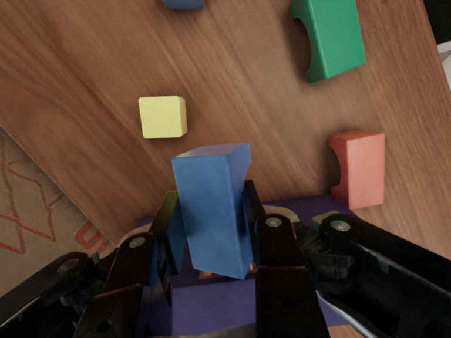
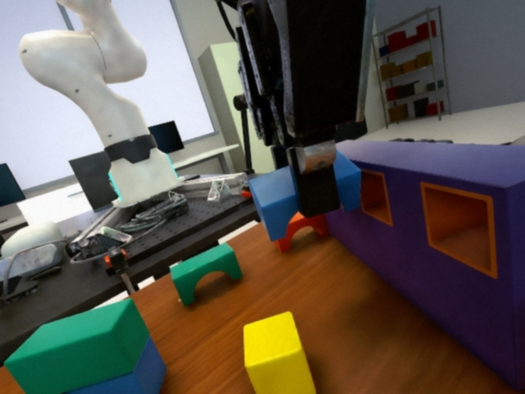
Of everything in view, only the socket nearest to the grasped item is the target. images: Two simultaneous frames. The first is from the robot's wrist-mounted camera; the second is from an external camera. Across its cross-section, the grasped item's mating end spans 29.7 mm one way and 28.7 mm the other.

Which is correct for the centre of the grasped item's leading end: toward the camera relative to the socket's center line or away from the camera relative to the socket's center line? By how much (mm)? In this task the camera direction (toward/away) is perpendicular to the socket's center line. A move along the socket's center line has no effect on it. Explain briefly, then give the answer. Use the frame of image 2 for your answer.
Image 2: leading end at [347, 177], socket at [372, 194]
Image 1: leading end at [228, 255], socket at [227, 255]
Let g be the gap along the axis, d the offset away from image 2's camera, and s the offset downward in image 2
s ≈ -15.6 mm
In image 2 it looks 9.1 mm out along the axis: 0.89 g + 0.46 d + 0.02 s = 9.1
In image 1 it looks 0.8 mm across the axis (right is positive): 0.96 d - 0.28 s = 0.8
Solving: g = 12.5 mm, d = -3.7 mm
So: Toward, 3.7 mm

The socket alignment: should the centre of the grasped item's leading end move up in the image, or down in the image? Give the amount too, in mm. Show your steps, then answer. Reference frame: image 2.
Leading end at [347, 177], socket at [372, 194]
Gap along the axis ≈ 12.5 mm
Pushed straight in, it lands at [365, 171]
Its miss has a component of 24.5 px up in the image
Scale that way ≈ 1.57 px/mm
Offset = 24.5 / 1.57 = 15.6 mm
So: Down, 15.6 mm

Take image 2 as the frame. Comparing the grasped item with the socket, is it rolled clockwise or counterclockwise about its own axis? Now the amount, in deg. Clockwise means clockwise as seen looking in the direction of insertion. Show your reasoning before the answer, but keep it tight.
Across its leading end, its midline runs from [347, 194] to [348, 157]
Matched to the socket, that would run from [353, 198] to [342, 154]
So it's rolled about 25° clockwise
So: Clockwise, 25 degrees

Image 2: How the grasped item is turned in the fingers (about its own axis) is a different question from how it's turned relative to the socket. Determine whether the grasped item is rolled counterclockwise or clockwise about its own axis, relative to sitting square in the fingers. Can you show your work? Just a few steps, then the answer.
Across its leading end, its midline runs from [347, 194] to [348, 157]
Square in the fingers, that would run from [353, 198] to [342, 154]
So it's rolled about 26° clockwise
So: Clockwise
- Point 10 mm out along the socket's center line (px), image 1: [225, 242]
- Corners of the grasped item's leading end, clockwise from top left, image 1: [217, 237], [260, 243], [244, 281], [192, 269]
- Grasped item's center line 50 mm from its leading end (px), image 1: [215, 169]
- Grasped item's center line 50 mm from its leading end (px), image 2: [274, 205]
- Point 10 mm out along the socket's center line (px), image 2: [358, 199]
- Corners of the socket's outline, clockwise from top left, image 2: [355, 169], [382, 176], [390, 223], [363, 210]
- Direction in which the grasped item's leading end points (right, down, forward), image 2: [0.93, -0.35, 0.10]
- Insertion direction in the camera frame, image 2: [0.94, -0.33, 0.10]
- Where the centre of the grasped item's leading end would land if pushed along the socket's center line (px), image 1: [231, 273]

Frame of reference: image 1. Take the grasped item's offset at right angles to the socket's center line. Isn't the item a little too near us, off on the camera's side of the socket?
Yes
